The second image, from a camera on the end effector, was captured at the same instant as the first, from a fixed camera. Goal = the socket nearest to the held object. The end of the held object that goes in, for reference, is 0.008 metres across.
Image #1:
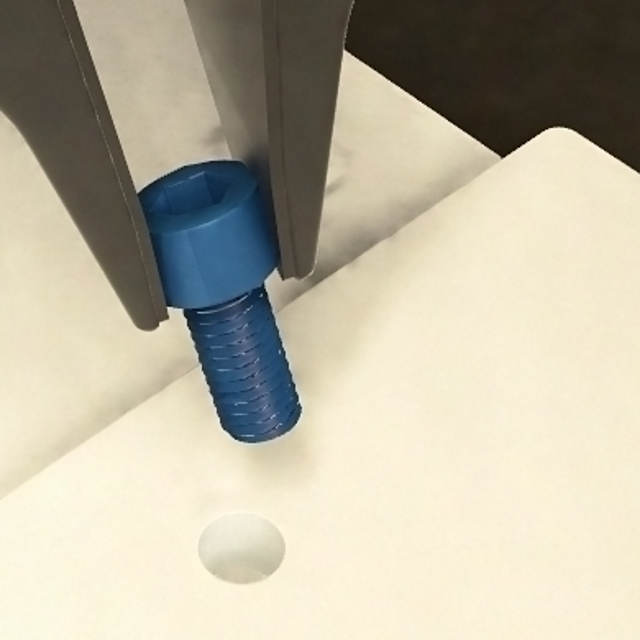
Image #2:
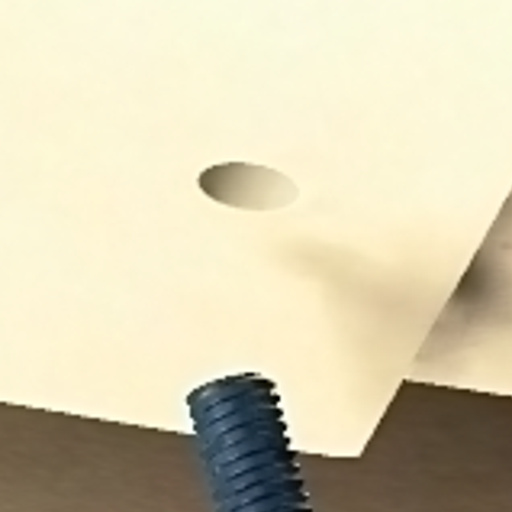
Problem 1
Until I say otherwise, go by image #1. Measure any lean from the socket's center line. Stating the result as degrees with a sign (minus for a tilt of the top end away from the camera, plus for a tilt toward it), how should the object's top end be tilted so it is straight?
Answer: +16°

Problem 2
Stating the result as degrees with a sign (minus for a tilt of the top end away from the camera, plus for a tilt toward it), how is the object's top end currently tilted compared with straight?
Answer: -16°

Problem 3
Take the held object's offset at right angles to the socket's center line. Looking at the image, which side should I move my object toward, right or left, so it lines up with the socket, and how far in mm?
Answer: Left, 1.7 mm

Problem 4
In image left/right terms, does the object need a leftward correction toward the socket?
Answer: Yes

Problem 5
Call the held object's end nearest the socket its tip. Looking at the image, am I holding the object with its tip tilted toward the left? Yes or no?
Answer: No

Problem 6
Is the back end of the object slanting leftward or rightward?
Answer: It slants leftward.

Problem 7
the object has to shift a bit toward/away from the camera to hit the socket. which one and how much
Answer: toward, 3.2 mm

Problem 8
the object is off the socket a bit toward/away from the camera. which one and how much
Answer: away, 3.2 mm
